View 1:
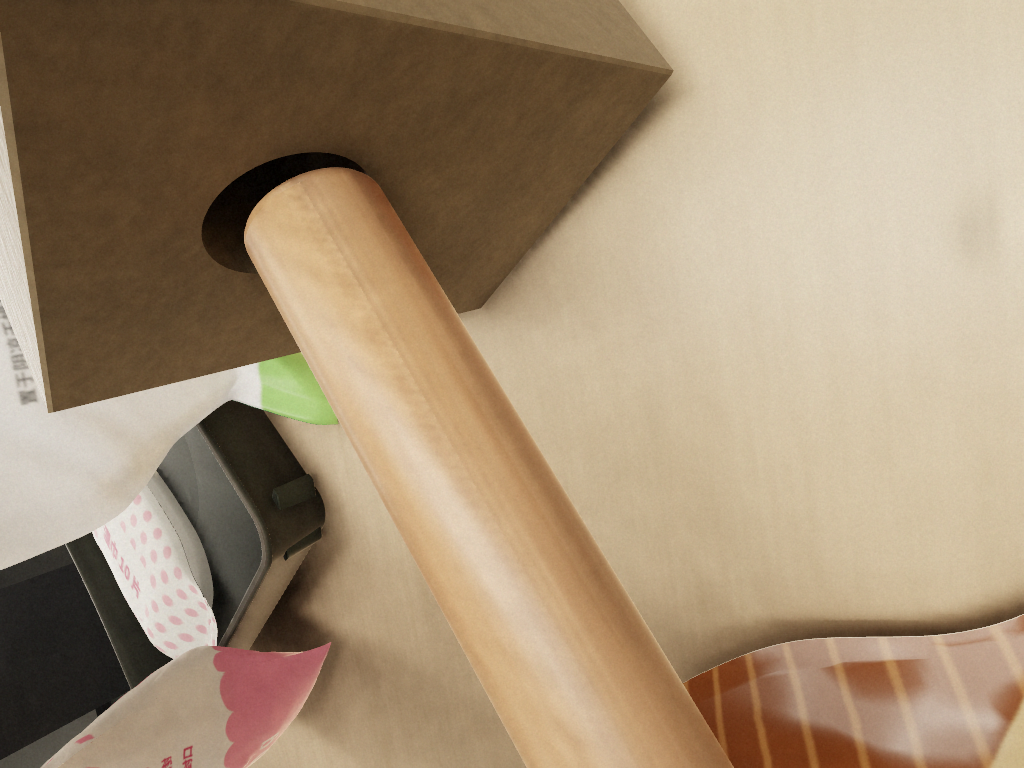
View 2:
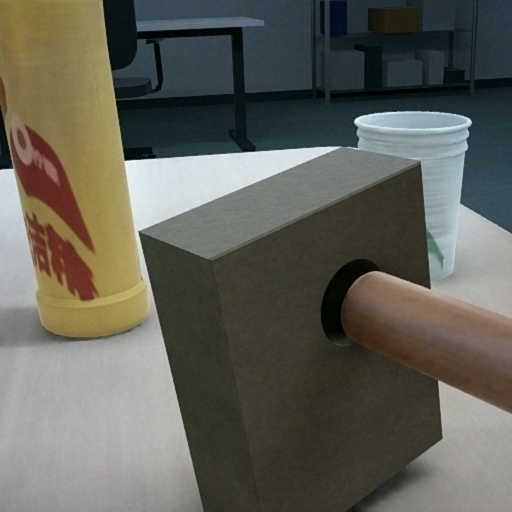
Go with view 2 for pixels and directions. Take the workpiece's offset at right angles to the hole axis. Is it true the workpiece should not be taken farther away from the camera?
Yes
